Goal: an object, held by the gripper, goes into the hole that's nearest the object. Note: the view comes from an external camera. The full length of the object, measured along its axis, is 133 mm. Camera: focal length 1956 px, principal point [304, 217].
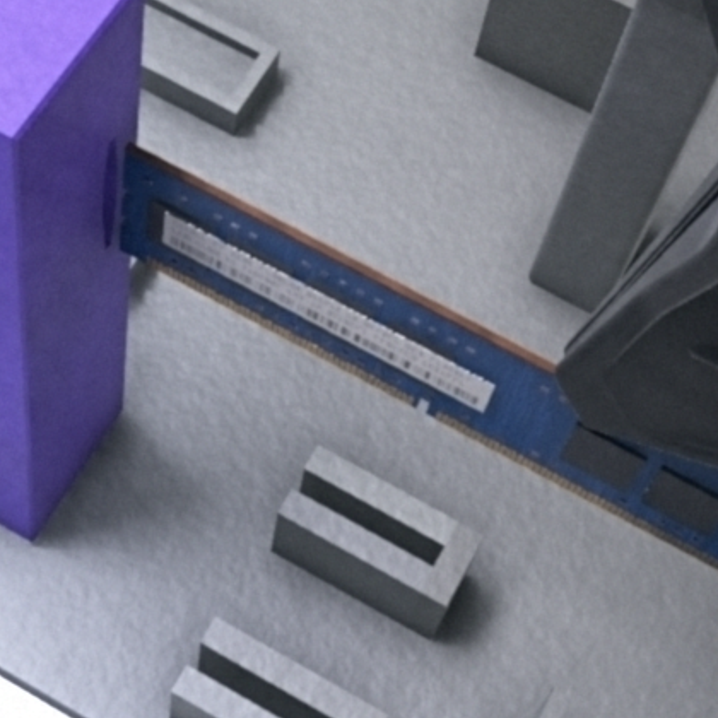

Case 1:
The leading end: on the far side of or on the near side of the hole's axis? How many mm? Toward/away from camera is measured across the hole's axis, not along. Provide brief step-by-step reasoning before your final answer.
Leading end at [123, 197], hole at [109, 196]
Gap along the axis ≈ 1.4 mm
Pushed straight in, it lands at [116, 193]
Its miss has a component of 4.5 px to the far side
Scale that way ≈ 1.71 px/mm
Offset = 4.5 / 1.71 = 2.6 mm
Final answer: Far side, 2.6 mm

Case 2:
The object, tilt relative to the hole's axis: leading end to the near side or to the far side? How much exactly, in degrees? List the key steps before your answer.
If it were straight, the object would be seen about 75° from end-on
It's seen about 76° from end-on
Its rear end leans 76 - 75 = 1° to the far side, so its leading end points to the near side
Final answer: Near side, 1°

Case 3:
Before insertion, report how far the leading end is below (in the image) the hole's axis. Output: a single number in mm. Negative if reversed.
-0.8
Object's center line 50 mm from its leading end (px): [411, 350]
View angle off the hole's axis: 75°
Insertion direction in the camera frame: [-0.87, -0.46, 0.17]
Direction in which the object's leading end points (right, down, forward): [-0.87, -0.46, 0.16]
